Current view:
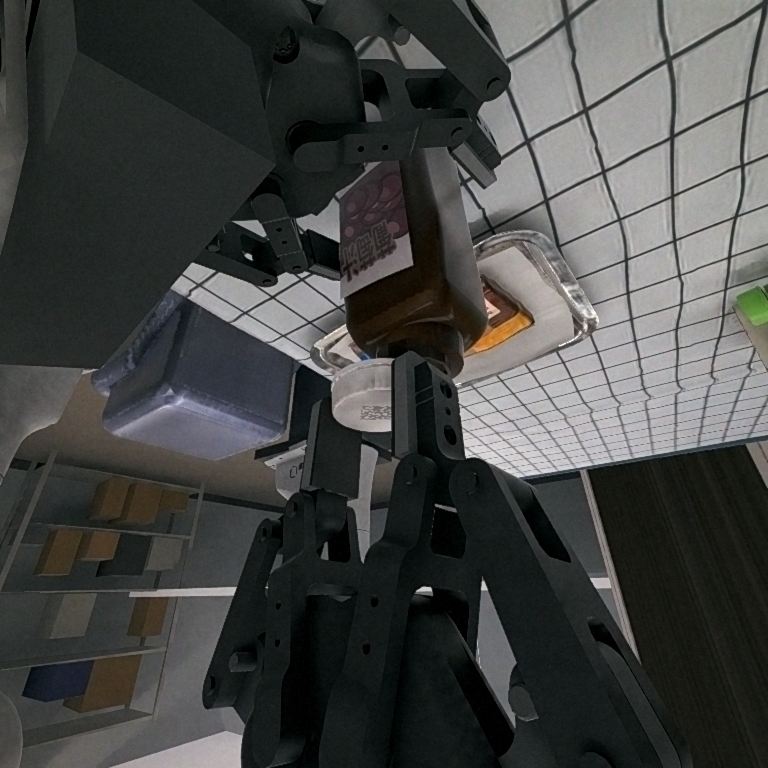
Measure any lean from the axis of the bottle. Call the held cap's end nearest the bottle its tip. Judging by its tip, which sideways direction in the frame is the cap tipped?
Left

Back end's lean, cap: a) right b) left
a

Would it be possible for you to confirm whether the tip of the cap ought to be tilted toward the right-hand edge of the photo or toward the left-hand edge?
It ought to be tilted toward the right-hand edge.

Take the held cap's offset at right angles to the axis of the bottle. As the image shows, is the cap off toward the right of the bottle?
No

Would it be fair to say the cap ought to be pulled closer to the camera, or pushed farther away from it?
pushed

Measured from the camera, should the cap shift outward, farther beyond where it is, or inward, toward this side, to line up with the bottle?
Outward
